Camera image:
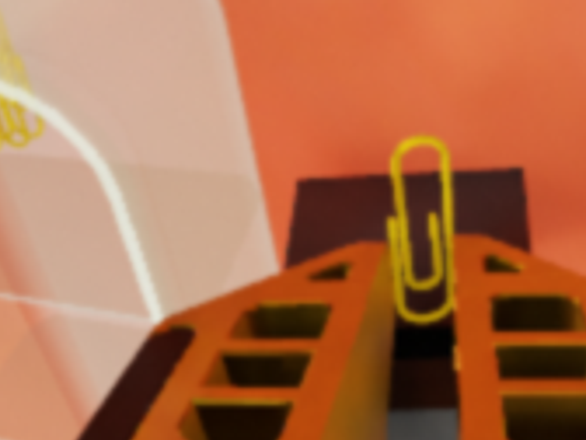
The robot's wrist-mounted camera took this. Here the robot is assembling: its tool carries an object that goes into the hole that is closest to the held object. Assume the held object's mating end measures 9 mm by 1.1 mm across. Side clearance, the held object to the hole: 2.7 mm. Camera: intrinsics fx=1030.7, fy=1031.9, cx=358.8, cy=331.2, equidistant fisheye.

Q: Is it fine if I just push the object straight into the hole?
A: Not yet. Roll the object 12.1° clockwise, as seen from its tail end. Then push it straight in.

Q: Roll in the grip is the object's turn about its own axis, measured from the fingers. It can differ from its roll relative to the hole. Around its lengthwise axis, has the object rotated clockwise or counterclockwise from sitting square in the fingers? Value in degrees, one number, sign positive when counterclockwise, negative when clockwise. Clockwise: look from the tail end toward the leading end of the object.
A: 13.5
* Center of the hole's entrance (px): (429, 342)
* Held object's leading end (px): (428, 320)
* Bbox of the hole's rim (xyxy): [382, 325, 476, 360]
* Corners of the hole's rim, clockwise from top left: (383, 328), (475, 325), (476, 356), (382, 360)
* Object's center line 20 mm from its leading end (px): (419, 223)
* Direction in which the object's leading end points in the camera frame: [0.11, 0.66, 0.75]
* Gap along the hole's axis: 4 mm
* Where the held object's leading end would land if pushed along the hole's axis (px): (429, 338)
